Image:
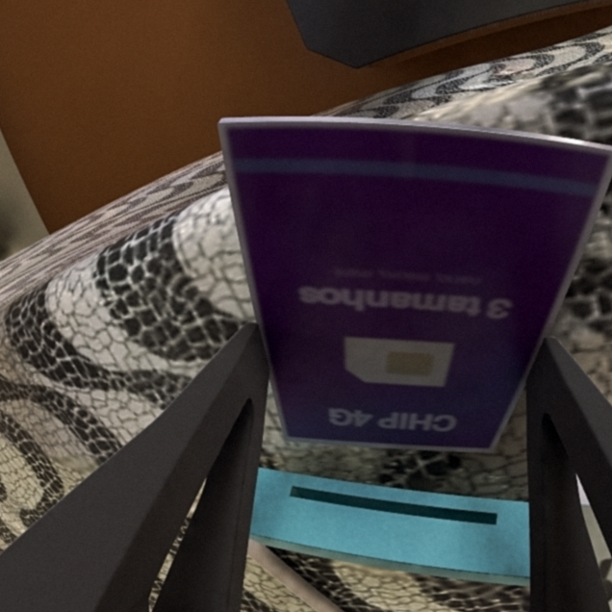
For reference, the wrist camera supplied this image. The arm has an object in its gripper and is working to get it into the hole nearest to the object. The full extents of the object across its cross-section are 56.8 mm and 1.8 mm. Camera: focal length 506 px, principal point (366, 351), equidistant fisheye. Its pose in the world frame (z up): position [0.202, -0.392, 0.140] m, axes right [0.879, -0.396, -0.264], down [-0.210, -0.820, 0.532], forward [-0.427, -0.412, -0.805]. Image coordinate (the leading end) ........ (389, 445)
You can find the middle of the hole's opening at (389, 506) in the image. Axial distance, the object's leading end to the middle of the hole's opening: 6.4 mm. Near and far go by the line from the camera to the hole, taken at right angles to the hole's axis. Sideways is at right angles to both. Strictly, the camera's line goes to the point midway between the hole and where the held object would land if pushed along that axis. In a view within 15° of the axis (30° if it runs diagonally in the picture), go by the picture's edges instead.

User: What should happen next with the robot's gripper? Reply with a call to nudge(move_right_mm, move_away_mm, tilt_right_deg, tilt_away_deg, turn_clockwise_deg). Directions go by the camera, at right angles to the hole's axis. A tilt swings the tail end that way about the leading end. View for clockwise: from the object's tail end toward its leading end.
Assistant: nudge(-7.6, -13.6, -14, -1, 8)

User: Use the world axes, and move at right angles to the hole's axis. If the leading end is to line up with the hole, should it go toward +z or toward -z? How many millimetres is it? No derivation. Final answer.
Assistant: +z, 14 mm

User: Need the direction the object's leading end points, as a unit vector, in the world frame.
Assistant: [-0.48, -0.82, -0.30]

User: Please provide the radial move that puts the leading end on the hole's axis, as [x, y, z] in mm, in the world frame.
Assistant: [-0.4, -7.2, 13.7]

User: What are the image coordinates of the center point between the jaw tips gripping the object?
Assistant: (400, 348)

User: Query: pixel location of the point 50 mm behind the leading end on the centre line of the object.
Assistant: (403, 323)

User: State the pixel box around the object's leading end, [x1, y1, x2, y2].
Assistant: [285, 435, 492, 453]

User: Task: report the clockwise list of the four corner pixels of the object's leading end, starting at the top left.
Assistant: (285, 435), (491, 447), (492, 453), (285, 441)

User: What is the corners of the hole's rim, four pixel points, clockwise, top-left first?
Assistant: (292, 485), (497, 513), (495, 524), (289, 496)

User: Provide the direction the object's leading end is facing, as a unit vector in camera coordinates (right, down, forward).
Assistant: [-0.02, 0.61, 0.79]

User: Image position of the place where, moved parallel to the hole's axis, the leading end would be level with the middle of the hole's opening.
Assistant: (392, 453)
